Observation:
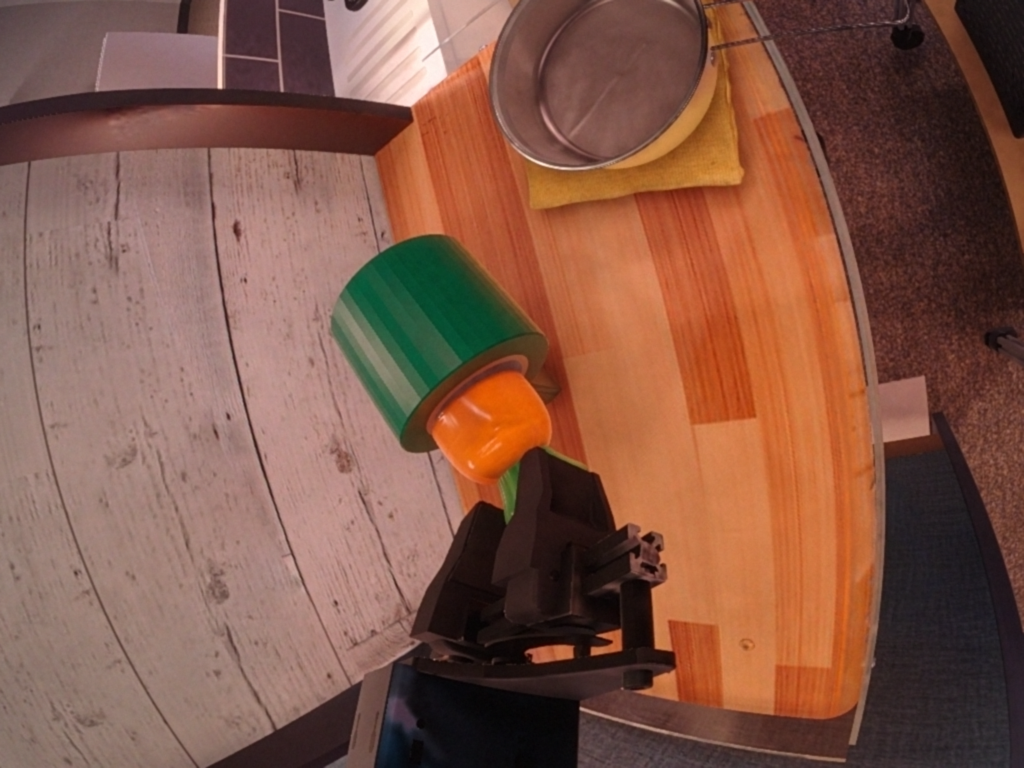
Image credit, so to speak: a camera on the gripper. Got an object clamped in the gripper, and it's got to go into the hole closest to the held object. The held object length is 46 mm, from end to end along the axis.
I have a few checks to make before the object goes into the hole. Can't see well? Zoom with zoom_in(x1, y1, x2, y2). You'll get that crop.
zoom_in(380, 280, 580, 480)
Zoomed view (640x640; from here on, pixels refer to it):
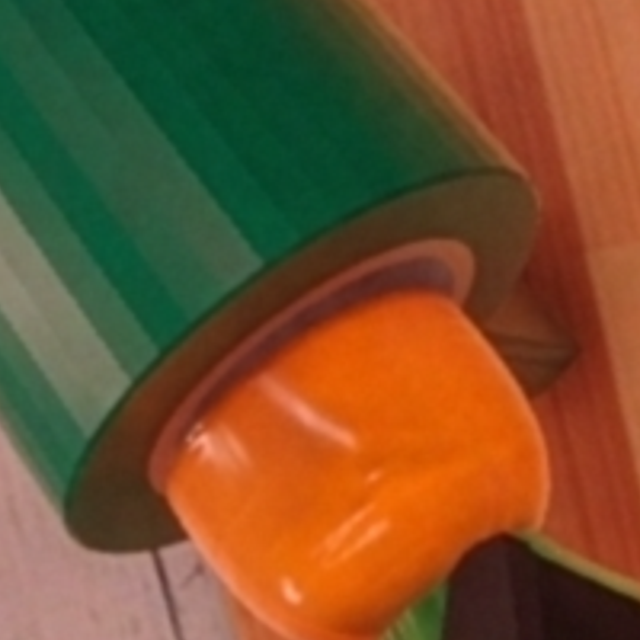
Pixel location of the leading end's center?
(310, 406)
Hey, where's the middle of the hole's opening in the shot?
(315, 378)
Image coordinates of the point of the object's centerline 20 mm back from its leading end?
(419, 551)
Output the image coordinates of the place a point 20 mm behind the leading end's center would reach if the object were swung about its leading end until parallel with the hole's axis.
(422, 551)
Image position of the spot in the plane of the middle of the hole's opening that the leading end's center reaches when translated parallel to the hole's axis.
(294, 384)
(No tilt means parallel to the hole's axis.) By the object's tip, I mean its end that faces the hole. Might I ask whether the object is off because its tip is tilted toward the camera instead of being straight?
No
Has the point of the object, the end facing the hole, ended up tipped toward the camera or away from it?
Away from it
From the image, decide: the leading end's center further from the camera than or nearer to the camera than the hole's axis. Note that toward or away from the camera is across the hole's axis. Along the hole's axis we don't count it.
nearer
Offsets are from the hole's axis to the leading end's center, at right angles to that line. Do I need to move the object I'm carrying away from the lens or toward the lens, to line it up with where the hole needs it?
I need to move it away from the lens.
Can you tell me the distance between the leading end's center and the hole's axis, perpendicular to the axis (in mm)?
3.5 mm
